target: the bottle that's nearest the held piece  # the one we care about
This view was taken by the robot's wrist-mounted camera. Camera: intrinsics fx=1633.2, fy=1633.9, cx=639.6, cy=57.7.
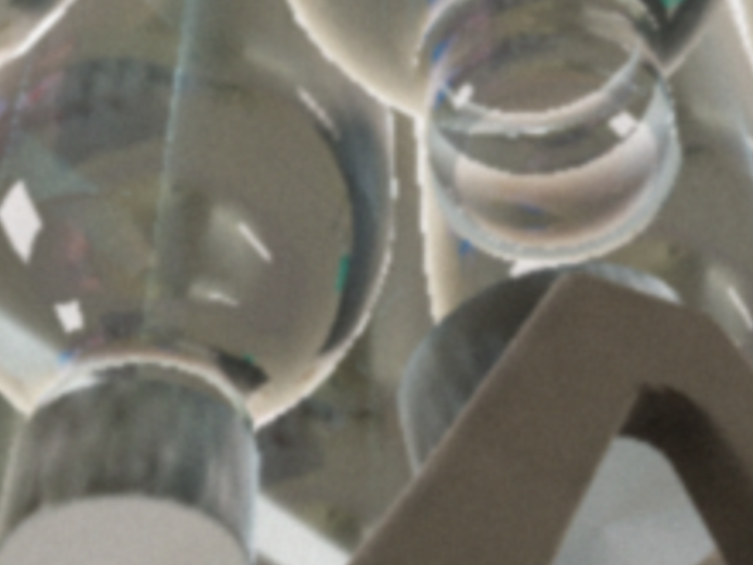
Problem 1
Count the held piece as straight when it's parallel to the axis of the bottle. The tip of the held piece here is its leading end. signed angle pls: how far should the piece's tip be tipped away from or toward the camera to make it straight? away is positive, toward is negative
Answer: +5°
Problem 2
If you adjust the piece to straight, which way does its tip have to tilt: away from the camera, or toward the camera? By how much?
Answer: Away from the camera, 5 degrees
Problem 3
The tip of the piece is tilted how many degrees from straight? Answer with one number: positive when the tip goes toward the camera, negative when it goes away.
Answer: +5°
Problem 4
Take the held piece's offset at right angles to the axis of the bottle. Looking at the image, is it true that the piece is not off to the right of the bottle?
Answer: Yes
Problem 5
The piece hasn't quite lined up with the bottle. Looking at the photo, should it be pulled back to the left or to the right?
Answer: It should be pulled back to the right.
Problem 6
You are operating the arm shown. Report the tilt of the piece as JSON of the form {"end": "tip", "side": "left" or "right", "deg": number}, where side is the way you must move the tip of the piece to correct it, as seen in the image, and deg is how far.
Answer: {"end": "tip", "side": "right", "deg": 8}
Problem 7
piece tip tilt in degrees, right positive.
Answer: -8
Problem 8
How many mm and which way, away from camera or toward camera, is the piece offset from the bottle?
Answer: 9.4 mm away from the camera.
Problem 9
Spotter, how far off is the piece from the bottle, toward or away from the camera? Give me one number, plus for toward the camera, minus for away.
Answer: -9.4 mm
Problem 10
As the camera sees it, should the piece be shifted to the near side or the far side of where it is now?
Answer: the near side
